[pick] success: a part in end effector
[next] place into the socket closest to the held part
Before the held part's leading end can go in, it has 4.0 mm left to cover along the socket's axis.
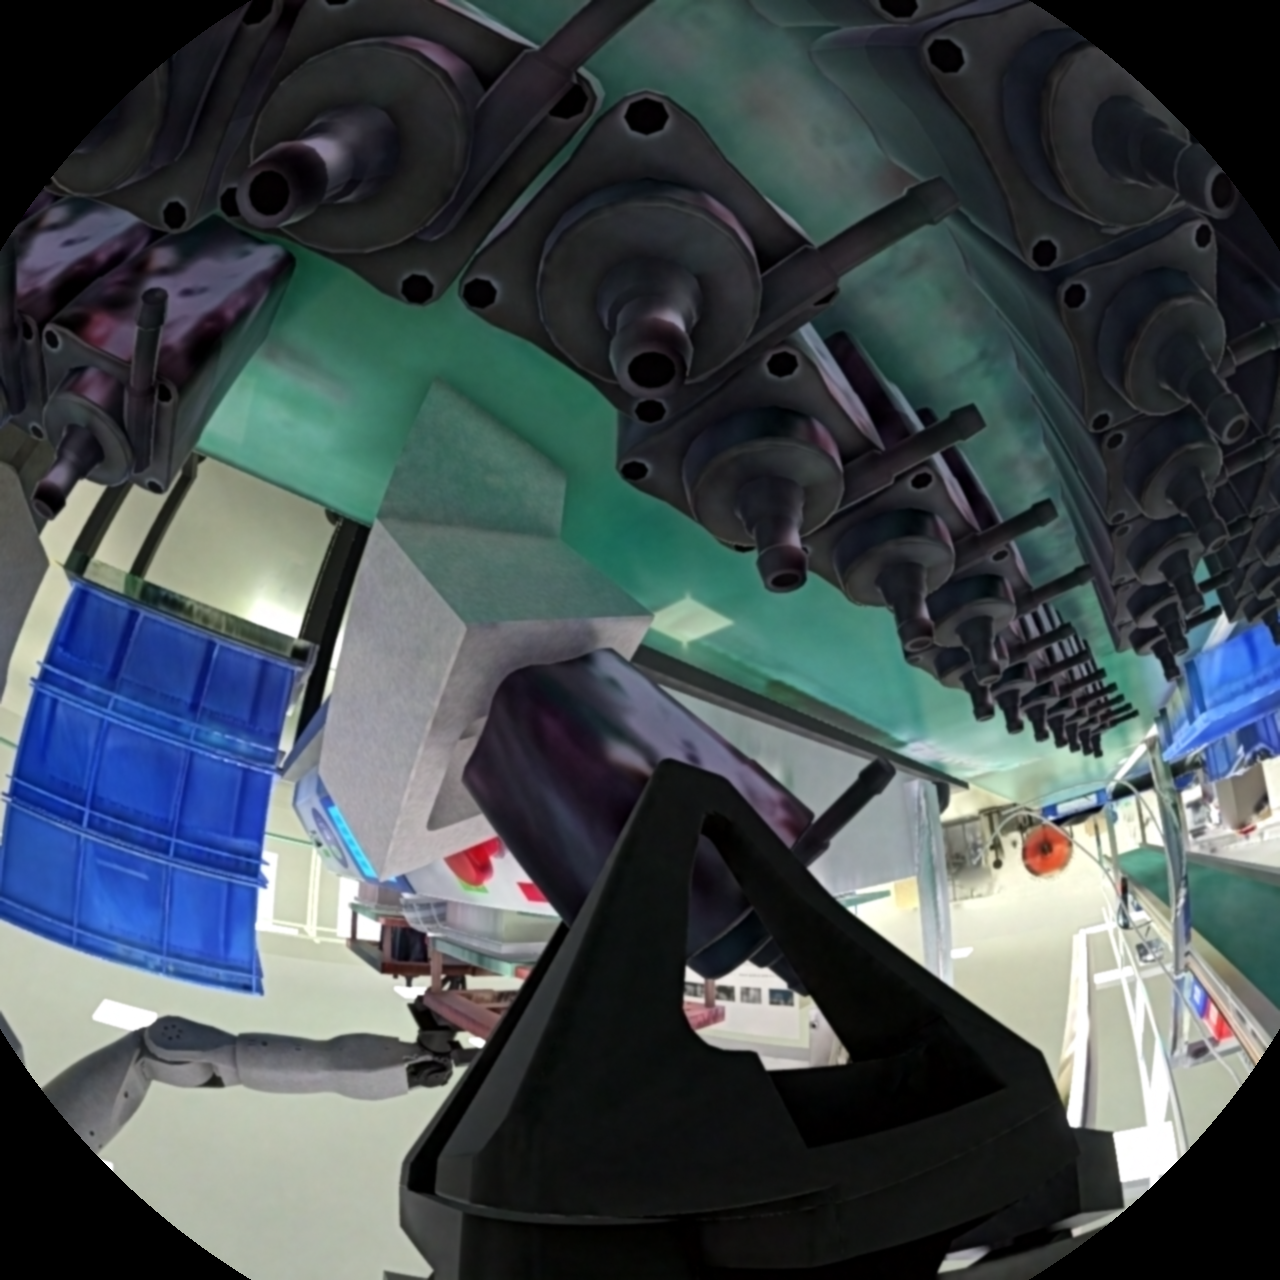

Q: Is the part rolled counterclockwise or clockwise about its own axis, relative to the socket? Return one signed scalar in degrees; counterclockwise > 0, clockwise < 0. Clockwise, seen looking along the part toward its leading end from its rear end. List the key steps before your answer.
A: Across its leading end, its midline runs from (512, 764) to (567, 653)
Matched to the socket, that would run from (508, 765) to (570, 653)
So it's rolled about 4° counterclockwise
So: 4

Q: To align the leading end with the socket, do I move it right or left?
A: Left

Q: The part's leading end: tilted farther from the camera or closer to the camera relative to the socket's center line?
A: Closer

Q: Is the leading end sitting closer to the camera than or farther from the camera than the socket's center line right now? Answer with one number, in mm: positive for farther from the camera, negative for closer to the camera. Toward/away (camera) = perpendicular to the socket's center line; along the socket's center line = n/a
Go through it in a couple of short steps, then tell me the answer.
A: Leading end at (536, 714), socket at (506, 764)
Gap along the axis ≈ 4.0 mm
Pushed straight in, it lands at (526, 703)
Its miss has a component of 32.4 px closer to the camera
Scale that way ≈ 1.75 px/mm
Offset = 32.4 / 1.75 = 18.5 mm
So: -18.5

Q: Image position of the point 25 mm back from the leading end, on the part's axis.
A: (606, 788)

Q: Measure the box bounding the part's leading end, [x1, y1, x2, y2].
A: [454, 642, 618, 787]

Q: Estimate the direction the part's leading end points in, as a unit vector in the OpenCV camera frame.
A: [-0.69, -0.62, 0.38]

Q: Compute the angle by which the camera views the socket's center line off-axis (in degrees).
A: 65

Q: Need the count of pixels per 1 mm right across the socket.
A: 3.6

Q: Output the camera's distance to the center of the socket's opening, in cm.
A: 14.3 cm

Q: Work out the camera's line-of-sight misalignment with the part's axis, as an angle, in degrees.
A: 66
